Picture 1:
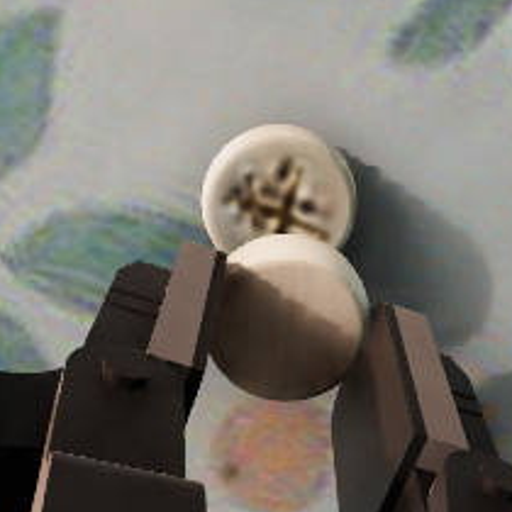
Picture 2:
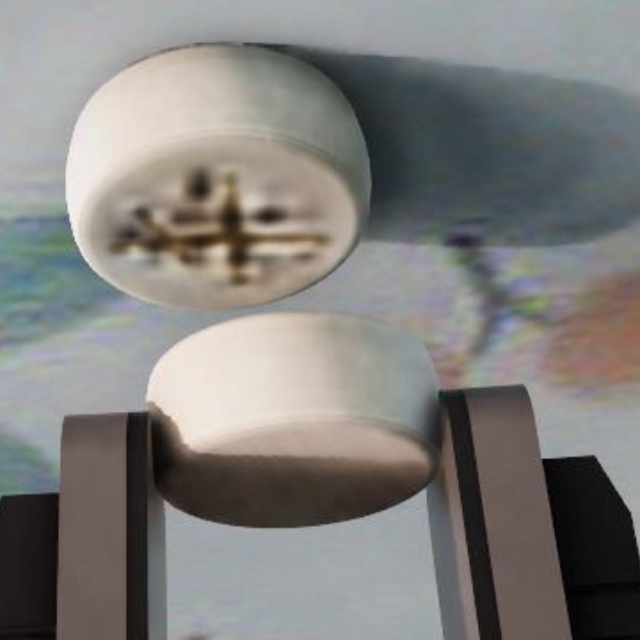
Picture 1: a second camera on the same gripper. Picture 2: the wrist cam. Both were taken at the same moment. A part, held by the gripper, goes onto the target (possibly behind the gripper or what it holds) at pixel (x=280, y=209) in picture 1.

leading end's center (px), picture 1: (285, 303)
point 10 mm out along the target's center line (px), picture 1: (284, 225)
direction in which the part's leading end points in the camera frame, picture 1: [0.01, -0.37, 0.93]
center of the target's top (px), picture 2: (222, 232)
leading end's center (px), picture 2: (290, 369)
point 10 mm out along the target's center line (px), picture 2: (230, 335)
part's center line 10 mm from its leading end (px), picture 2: (299, 480)
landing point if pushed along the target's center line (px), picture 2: (285, 317)
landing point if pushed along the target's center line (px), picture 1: (284, 292)
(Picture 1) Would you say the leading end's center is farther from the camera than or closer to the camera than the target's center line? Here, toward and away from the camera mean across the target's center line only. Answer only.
farther
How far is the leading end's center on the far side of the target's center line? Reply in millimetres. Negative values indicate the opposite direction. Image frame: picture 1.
13.5
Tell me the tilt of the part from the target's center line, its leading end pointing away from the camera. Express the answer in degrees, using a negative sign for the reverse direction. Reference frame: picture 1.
-6
